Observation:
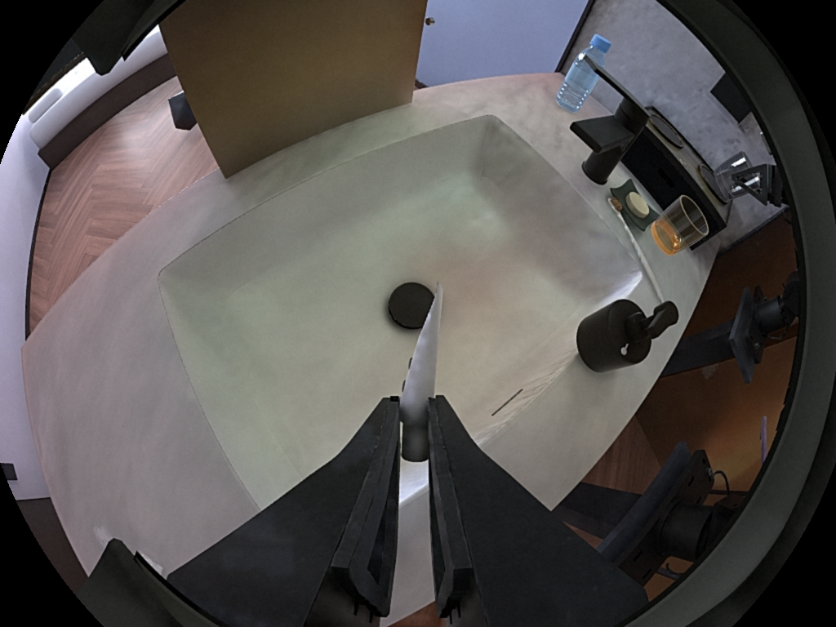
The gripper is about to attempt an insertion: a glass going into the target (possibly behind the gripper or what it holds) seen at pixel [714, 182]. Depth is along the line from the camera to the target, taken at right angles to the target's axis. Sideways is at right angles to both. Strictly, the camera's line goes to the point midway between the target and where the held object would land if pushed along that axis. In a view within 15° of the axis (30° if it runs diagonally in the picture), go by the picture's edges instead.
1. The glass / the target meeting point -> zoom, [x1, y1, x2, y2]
[660, 140, 760, 240]
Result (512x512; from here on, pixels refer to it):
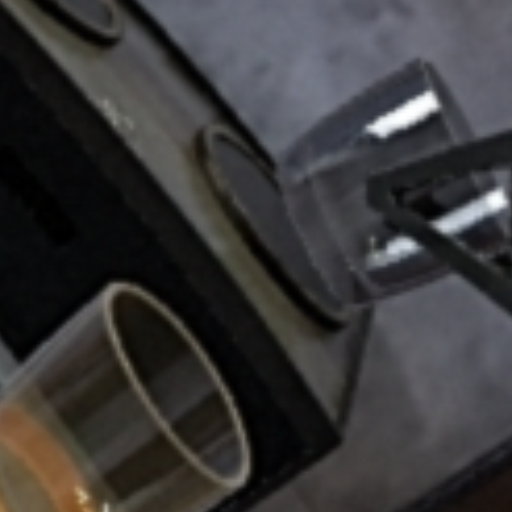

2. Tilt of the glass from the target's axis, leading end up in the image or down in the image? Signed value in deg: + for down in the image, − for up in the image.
-10

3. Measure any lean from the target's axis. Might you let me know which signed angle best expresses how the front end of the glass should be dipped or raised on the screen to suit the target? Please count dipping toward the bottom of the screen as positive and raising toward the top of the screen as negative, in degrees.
+10°

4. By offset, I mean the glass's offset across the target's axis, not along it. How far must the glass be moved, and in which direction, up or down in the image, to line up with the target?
12.2 mm up
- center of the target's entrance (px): x=281, y=220
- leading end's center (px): x=317, y=232
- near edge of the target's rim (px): x=261, y=235
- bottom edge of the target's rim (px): x=344, y=311
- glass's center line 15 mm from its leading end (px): x=346, y=216
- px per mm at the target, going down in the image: 2.6
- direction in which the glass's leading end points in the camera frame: [-0.19, 0.16, 0.97]
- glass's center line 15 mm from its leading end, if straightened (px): x=342, y=210
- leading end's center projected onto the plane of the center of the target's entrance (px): x=292, y=253
